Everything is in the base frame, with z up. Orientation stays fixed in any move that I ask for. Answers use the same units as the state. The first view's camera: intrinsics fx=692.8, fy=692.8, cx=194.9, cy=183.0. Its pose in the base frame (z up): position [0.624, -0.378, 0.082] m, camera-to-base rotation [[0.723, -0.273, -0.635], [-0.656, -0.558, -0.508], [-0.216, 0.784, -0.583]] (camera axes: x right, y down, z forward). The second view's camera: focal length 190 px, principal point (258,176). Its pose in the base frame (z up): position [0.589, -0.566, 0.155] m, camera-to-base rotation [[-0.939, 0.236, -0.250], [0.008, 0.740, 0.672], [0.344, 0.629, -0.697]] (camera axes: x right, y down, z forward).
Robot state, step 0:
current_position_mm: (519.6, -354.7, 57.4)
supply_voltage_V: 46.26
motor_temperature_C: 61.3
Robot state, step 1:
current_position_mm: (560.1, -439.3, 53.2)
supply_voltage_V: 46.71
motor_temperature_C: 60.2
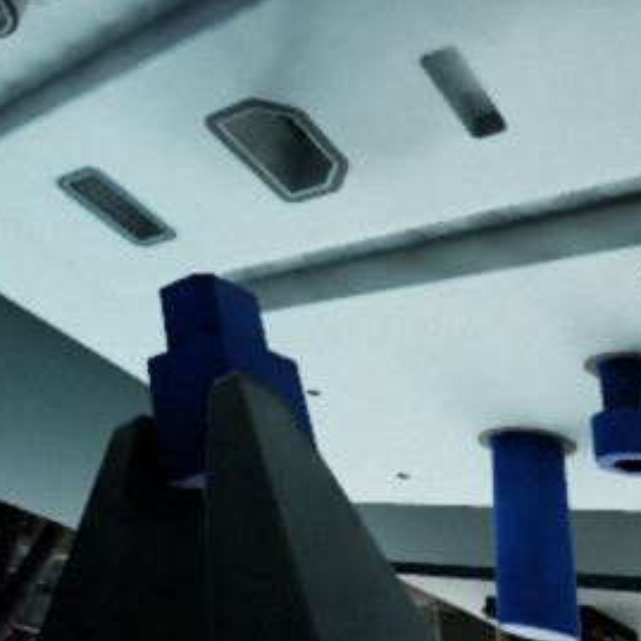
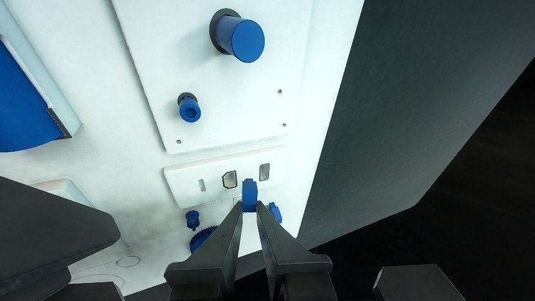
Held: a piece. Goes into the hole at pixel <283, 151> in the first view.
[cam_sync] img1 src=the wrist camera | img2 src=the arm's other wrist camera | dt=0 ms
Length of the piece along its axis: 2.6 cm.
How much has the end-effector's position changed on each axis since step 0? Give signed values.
(40.5, -84.6, -4.2)
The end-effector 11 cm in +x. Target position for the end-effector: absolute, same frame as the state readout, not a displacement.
(670.1, -439.3, 53.2)
